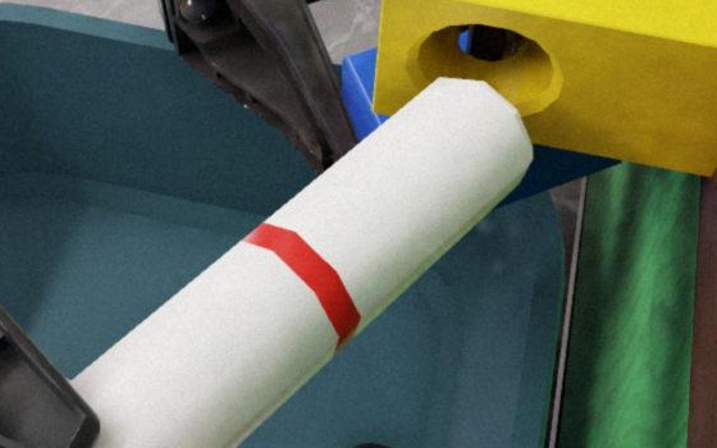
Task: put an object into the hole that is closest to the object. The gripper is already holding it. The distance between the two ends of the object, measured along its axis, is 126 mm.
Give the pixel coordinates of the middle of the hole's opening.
(483, 74)

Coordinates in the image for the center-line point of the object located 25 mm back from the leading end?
(370, 225)

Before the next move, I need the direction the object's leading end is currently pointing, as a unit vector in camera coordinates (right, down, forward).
[0.69, -0.57, 0.45]

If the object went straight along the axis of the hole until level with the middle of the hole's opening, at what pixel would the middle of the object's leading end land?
(494, 86)

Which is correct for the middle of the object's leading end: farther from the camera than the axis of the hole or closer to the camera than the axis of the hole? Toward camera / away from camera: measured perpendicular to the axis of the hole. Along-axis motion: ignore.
farther

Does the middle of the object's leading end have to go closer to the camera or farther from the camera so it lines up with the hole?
closer

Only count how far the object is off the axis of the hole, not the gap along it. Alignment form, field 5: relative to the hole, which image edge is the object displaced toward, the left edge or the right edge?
Right edge

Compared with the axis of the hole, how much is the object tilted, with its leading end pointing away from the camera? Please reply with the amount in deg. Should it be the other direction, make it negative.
4.4

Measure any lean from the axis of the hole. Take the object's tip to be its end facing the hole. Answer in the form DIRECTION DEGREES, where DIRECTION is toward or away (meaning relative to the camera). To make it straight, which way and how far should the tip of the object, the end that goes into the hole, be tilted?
toward 4.4

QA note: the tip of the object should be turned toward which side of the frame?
Left

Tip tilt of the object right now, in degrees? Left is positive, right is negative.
-32.1°
